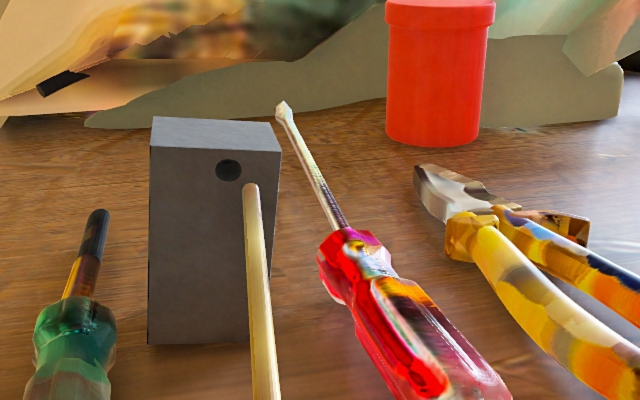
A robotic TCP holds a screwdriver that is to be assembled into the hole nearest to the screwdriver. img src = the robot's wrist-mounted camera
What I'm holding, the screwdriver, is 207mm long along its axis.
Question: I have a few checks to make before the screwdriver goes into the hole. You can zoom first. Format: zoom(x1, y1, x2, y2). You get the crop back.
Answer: zoom(160, 120, 290, 250)
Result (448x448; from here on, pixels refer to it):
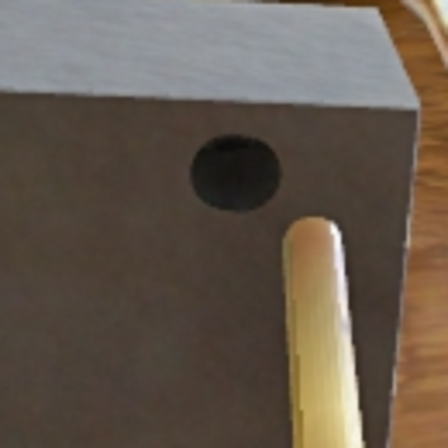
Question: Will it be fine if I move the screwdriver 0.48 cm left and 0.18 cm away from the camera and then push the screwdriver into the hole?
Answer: Not yet. Swing the screwdriver's tail end 7.3 degrees right and 2.8 degrees toward the camera, pivoting on its leading end. Then make that move, and slide it straight in.
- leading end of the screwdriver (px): [312, 240]
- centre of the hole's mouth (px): [235, 173]
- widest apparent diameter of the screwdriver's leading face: 59 px
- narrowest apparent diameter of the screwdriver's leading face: 51 px
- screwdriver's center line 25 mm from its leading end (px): [306, 402]
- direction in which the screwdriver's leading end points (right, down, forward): [-0.08, -0.45, 0.89]
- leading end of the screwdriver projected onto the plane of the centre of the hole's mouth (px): [286, 142]
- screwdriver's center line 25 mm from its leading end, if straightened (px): [349, 378]
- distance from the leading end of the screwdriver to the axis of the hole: 0.52 cm
